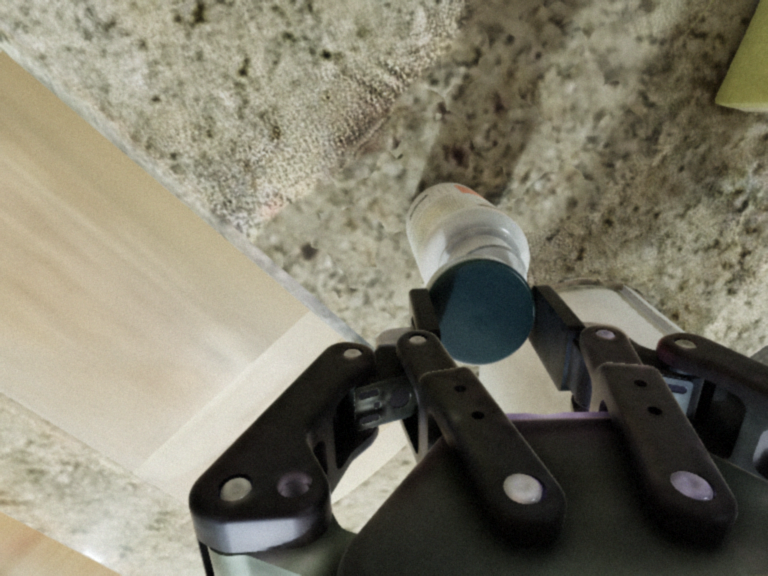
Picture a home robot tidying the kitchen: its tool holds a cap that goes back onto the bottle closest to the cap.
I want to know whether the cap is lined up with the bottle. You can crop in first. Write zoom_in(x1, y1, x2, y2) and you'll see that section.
zoom_in(350, 180, 580, 410)
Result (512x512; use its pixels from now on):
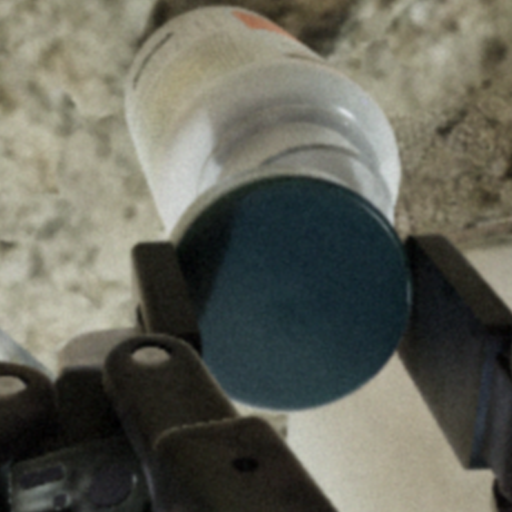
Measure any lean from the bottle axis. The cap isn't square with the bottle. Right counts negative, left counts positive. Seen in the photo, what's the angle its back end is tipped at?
5°
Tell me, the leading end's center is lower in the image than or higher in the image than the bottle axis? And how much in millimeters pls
lower, 4.2 mm
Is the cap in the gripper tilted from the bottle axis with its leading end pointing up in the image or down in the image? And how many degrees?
down, 9°
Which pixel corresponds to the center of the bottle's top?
(309, 225)
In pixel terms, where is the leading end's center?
(275, 278)
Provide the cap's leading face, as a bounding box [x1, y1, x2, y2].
[160, 164, 392, 386]
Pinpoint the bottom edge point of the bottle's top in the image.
(302, 303)
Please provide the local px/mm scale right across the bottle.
5.3
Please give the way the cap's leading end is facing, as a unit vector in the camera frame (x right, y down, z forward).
[0.03, -0.22, 0.97]
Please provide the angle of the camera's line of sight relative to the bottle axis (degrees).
26°
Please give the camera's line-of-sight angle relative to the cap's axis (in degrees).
18°
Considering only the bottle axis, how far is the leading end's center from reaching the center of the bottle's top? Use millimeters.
14.5 mm
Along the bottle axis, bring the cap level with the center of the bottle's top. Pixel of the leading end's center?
(257, 246)
